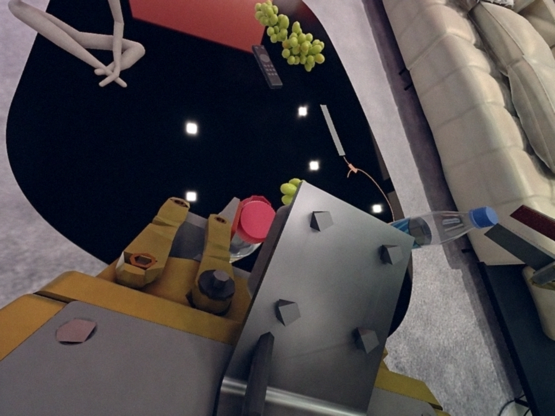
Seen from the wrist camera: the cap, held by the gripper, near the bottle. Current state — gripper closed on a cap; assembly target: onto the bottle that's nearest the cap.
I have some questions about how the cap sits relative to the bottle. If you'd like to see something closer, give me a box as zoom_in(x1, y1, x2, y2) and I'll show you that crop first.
zoom_in(170, 160, 280, 270)
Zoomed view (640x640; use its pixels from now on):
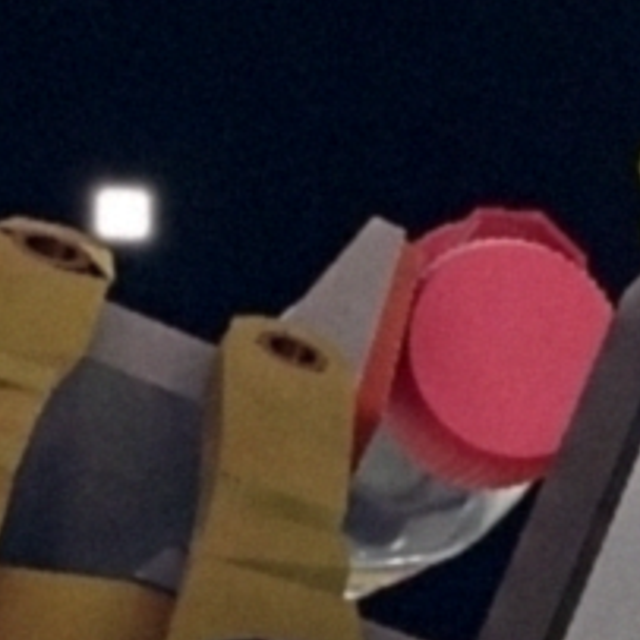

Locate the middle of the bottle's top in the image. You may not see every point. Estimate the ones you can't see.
(514, 284)

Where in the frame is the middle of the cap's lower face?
(485, 377)

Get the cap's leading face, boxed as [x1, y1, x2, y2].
[372, 270, 592, 490]

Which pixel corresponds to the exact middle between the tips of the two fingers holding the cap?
(488, 363)

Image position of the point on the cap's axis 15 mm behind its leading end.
(516, 349)

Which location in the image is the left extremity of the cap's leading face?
(371, 366)

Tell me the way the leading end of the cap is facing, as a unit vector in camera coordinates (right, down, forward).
[-0.36, 0.30, 0.88]

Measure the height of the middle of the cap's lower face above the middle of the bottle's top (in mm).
9 mm

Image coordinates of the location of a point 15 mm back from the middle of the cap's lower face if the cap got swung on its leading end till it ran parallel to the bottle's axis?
(516, 348)

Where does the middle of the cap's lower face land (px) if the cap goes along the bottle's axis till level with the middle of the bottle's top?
(469, 392)

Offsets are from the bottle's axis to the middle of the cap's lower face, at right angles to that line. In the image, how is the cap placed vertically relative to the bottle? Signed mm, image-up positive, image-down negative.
-17 mm

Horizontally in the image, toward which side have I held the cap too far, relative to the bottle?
The left.

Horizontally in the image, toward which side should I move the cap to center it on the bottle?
The right.
